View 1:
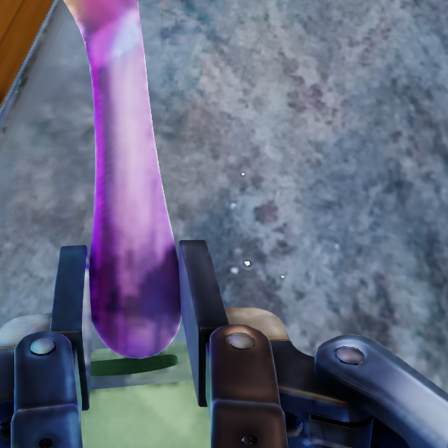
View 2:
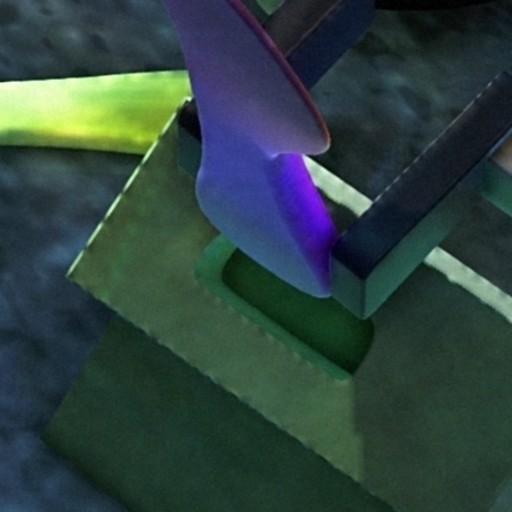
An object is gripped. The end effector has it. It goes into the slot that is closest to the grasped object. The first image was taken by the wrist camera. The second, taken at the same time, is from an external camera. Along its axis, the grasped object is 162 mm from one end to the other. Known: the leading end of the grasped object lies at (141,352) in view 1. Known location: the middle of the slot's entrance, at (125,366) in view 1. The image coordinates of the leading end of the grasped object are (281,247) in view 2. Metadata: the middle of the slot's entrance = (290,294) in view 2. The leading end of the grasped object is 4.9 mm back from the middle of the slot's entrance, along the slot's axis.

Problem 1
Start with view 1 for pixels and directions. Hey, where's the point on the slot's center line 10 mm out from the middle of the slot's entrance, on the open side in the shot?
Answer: (122,329)
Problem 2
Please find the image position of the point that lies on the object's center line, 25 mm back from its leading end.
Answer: (134,265)
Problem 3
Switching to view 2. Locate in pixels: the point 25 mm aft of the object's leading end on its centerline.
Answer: (270,209)
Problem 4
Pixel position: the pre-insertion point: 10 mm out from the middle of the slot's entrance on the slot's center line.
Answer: (275,292)
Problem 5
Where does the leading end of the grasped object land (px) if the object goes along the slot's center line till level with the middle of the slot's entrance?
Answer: (288,248)
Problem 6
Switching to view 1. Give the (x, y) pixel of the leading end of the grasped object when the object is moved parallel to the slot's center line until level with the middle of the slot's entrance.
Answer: (143,371)
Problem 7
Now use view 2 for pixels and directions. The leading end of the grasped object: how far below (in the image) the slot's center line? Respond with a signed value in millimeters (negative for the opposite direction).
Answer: -7
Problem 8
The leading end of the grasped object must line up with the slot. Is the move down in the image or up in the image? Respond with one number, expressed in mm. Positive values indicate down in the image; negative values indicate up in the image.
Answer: 7
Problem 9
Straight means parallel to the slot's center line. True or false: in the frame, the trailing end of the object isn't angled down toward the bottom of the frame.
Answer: True
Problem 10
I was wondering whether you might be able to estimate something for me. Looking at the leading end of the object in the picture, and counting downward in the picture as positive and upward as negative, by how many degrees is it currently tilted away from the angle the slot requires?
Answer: +10°
